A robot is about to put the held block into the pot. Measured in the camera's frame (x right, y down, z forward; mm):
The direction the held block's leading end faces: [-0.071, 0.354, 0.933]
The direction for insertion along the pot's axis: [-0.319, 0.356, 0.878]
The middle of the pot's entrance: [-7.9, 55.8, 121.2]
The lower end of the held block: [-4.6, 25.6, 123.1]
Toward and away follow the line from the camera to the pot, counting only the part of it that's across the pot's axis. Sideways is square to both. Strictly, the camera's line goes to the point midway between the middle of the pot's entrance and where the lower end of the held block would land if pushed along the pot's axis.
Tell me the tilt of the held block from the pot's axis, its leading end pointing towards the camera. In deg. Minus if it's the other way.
-14.5
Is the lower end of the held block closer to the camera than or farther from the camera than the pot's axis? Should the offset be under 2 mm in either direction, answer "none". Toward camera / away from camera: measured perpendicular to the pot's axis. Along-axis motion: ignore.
Farther
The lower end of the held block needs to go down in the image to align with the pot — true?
Yes
